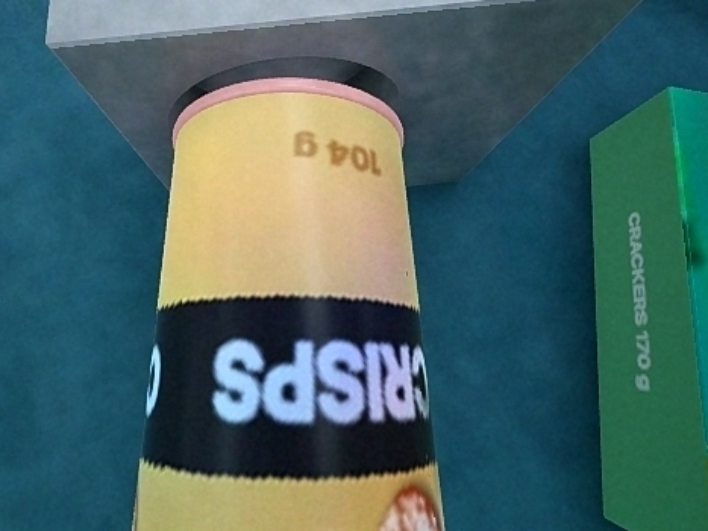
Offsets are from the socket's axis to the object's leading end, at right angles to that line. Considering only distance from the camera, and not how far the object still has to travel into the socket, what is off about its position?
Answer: It is too close to the camera
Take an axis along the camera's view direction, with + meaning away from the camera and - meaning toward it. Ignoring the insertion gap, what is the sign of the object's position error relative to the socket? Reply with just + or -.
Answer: -
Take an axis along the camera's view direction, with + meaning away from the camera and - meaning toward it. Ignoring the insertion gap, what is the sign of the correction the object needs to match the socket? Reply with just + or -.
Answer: +
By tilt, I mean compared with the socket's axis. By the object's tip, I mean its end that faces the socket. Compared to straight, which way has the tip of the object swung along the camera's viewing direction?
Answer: Away from the camera
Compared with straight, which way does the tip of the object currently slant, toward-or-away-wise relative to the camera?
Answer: Away from the camera
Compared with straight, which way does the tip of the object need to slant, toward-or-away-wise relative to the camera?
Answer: Toward the camera
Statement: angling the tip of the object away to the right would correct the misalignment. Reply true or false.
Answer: false
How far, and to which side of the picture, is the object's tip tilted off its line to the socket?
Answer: 5° to the right
